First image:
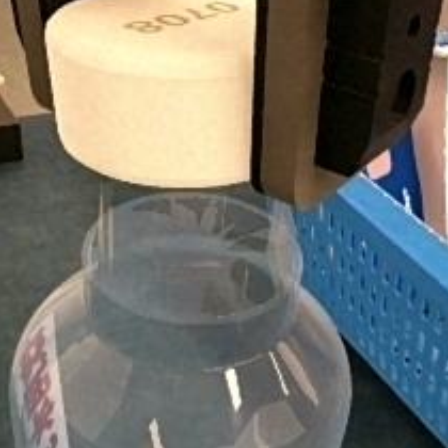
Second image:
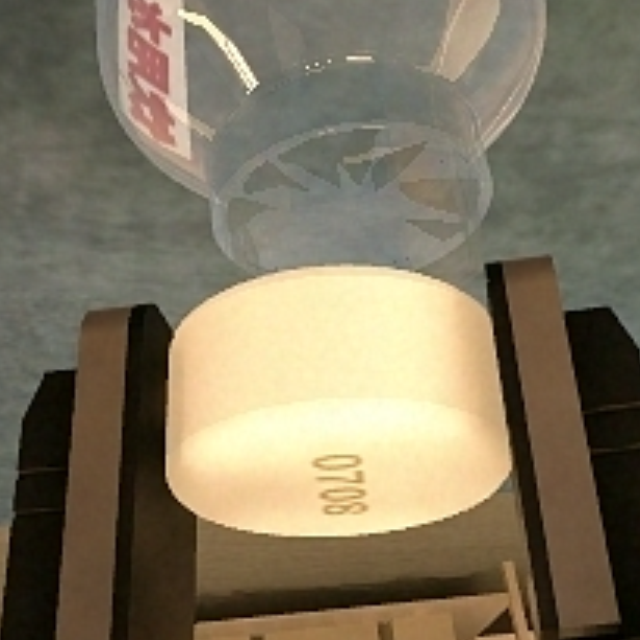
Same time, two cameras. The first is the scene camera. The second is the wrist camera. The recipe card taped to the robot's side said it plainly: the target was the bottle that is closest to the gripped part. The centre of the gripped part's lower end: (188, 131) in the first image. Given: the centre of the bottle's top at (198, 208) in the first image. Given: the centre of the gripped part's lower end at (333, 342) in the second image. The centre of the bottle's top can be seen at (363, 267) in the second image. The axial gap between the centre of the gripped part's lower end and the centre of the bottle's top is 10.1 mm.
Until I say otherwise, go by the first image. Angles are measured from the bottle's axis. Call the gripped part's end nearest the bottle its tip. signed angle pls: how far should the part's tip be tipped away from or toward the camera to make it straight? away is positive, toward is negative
+2°
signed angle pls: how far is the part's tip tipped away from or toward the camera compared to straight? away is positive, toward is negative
-2°
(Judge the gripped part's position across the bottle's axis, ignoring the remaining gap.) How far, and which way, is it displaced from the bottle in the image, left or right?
2.2 mm left
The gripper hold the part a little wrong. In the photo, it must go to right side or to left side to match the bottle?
Right side
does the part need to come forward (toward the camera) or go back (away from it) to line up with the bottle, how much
forward, 4.5 mm
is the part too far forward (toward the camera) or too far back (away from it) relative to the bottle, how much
too far back, 4.5 mm
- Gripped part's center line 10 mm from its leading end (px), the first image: (186, 64)
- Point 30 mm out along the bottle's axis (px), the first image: (213, 5)
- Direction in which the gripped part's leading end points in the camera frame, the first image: [-0.04, 0.83, 0.56]
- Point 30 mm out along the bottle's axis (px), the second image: (405, 513)
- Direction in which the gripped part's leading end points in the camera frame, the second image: [-0.06, -0.85, 0.52]
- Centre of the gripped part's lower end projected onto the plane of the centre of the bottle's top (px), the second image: (322, 265)
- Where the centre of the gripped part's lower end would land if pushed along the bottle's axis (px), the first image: (184, 191)
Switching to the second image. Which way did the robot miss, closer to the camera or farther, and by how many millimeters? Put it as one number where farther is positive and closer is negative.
-1.8 mm
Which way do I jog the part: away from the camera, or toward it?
away
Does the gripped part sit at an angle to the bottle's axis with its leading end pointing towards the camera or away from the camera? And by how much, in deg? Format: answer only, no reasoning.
1 deg towards
